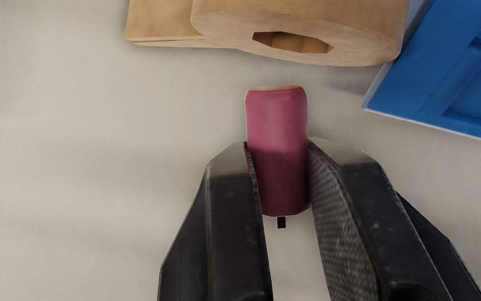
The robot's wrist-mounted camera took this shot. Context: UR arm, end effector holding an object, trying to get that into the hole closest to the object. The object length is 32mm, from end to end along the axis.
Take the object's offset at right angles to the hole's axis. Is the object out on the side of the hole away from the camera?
Yes
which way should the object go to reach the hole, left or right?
right
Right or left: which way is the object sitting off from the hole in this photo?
left
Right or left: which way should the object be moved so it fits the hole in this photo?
right
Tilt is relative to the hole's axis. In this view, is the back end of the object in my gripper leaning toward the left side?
No
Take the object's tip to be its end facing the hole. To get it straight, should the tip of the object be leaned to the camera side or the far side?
Lean it 11° to the far side.
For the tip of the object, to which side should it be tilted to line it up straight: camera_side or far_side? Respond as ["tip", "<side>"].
["tip", "far_side"]
